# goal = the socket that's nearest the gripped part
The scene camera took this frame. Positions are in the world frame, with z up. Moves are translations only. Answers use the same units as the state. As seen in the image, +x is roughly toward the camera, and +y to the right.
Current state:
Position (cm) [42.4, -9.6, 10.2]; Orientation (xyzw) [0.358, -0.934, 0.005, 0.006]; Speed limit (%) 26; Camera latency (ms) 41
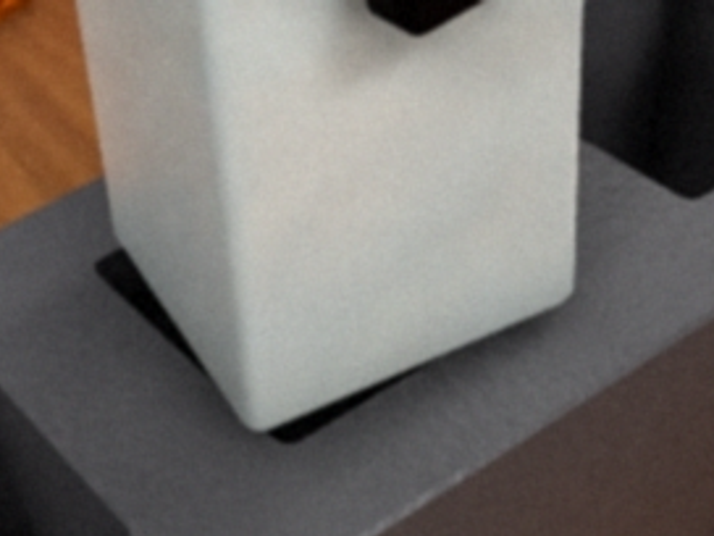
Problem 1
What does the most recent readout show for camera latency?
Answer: 41 ms

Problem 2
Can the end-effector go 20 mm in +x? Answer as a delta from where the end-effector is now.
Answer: [2.0, 0.0, 0.0]

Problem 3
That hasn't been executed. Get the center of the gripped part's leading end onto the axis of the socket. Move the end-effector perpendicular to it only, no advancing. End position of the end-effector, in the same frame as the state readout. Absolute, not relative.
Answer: [42.3, -9.7, 10.2]
